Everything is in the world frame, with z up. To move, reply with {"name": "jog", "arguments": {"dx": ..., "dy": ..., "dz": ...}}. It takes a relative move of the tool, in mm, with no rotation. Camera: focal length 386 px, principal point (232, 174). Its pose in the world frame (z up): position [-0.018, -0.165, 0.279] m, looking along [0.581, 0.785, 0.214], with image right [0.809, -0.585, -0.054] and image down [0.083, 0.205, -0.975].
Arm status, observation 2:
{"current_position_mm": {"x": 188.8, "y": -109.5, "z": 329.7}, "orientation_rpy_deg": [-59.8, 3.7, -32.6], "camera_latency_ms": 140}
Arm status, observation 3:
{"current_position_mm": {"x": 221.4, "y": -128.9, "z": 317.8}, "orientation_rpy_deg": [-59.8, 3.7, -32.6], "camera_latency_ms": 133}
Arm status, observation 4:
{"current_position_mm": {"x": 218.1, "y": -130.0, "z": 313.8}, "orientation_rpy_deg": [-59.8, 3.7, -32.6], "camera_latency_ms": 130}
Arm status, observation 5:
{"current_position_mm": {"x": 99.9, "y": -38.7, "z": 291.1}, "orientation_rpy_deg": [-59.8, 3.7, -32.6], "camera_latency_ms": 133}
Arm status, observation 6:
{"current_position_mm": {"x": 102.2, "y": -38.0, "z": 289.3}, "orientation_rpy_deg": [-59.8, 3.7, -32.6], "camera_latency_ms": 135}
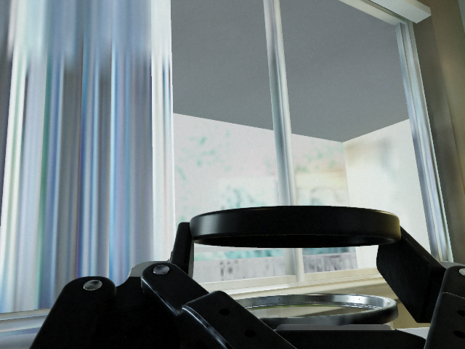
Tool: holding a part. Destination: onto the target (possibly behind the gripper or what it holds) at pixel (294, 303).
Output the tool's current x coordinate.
102.2 mm
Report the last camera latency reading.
135 ms
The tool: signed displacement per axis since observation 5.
{"x": 2.3, "y": 0.7, "z": -1.8}
